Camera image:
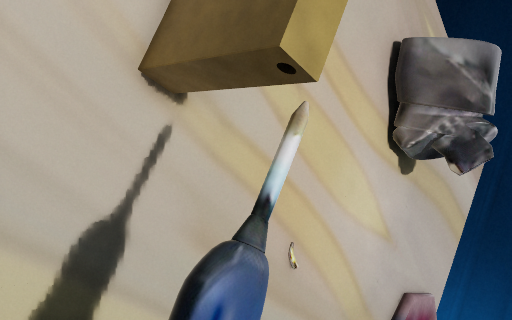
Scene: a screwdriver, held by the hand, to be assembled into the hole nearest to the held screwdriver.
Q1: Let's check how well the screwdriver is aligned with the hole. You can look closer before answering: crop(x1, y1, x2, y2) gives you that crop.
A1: crop(240, 30, 380, 170)
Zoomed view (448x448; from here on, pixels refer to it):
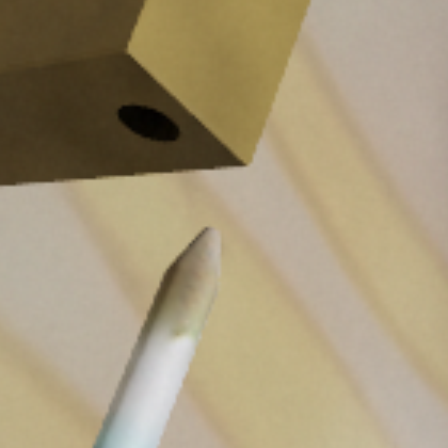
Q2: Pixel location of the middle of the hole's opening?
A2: (148, 123)
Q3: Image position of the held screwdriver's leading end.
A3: (212, 229)
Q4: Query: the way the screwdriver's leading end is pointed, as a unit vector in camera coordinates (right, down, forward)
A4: [0.35, -0.88, 0.33]
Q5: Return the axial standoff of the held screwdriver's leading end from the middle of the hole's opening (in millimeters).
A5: 8 mm
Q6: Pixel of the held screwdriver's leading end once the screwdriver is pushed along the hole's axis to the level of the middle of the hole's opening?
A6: (238, 157)
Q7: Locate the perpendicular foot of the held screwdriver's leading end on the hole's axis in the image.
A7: (121, 194)
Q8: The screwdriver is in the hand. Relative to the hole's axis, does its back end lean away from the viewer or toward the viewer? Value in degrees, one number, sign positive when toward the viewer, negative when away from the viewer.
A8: 5
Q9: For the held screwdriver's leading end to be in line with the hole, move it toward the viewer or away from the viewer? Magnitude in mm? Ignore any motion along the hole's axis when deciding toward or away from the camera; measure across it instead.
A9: 0 mm
